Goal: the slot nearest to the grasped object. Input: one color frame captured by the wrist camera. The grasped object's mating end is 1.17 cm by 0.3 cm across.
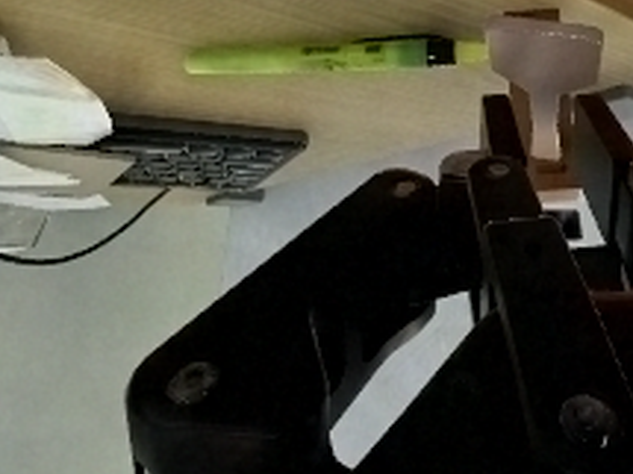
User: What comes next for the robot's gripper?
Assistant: Twist the grasped object 12 deg counterclockwise, as seen from its back end. Shift the grasped object 2 mm right and 4 mm down in the image. Then push it straight in.
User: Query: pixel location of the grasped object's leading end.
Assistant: x=545, y=155
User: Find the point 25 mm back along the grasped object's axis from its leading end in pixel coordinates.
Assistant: x=545, y=144
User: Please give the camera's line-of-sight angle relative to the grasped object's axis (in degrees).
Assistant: 9
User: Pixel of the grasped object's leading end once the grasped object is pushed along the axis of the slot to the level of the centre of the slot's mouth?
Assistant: x=545, y=158
